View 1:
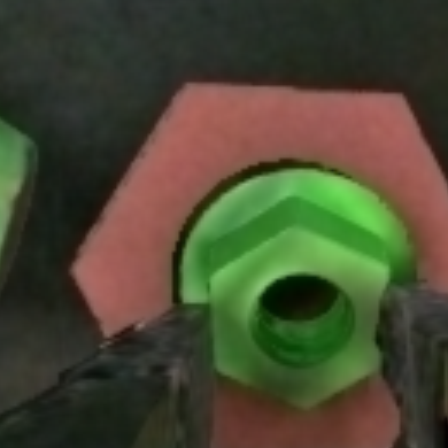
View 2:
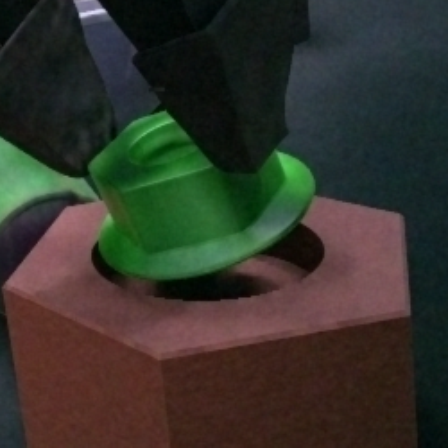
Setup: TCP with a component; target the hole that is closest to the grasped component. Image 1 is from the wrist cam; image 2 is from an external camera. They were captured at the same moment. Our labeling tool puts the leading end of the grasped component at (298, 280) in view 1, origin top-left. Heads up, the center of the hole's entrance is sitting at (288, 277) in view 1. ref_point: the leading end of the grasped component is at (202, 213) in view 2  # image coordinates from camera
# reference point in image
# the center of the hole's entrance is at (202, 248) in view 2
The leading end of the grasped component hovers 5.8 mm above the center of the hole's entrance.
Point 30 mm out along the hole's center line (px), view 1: (325, 306)
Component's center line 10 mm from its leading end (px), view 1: (300, 310)
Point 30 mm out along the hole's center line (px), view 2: (183, 60)
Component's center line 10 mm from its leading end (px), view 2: (177, 158)
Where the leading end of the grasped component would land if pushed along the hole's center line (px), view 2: (206, 248)
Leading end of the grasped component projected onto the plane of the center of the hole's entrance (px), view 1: (292, 276)
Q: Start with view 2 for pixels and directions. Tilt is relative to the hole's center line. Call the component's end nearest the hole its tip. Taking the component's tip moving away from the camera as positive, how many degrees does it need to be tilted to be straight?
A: -8°
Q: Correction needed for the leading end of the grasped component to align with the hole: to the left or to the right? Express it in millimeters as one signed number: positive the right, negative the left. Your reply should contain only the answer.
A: -0.5
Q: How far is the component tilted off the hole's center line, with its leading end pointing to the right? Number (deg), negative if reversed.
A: 16
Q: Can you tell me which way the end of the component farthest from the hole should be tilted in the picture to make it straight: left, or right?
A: Right
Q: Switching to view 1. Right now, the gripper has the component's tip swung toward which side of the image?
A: Right
